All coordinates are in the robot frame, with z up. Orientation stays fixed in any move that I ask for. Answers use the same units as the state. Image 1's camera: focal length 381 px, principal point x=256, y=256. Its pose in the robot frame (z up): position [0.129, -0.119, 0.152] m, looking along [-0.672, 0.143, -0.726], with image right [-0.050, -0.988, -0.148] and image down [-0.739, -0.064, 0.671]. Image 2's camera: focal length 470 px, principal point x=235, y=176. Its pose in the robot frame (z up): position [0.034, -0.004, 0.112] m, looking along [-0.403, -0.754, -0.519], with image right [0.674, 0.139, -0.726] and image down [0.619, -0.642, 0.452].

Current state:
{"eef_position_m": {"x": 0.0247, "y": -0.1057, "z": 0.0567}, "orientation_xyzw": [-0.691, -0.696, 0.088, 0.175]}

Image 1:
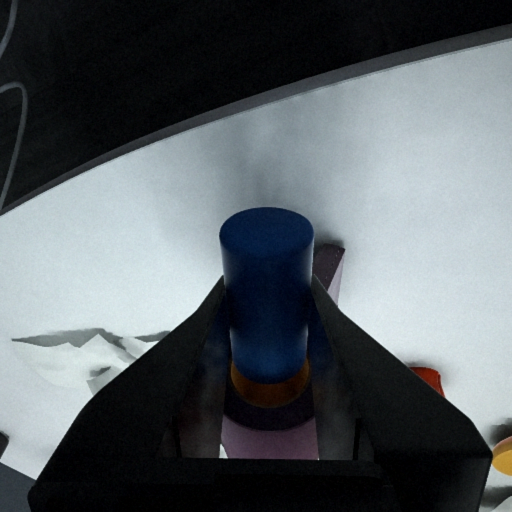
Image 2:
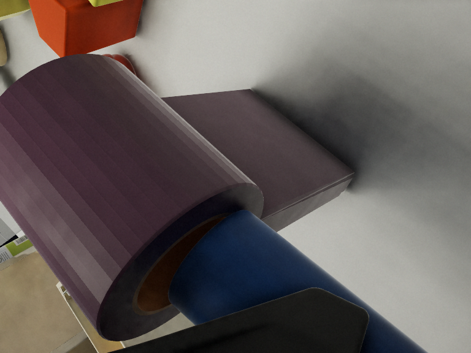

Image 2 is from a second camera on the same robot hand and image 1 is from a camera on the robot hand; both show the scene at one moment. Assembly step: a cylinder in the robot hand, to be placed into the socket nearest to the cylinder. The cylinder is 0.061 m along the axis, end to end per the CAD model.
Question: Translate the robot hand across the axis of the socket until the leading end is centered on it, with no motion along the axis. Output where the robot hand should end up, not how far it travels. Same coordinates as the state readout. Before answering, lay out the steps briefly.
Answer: Now at {"x": 0.0247, "y": -0.1057, "z": 0.0567}
Move by {"x": 0.0000, "y": -0.0009, "z": 0.0054}
x: 0.0247 + 0.0000 = 0.0247
y: -0.1057 - 0.0009 = -0.1066
z: 0.0567 + 0.0054 = 0.0621
Answer: {"x": 0.0247, "y": -0.1066, "z": 0.0621}
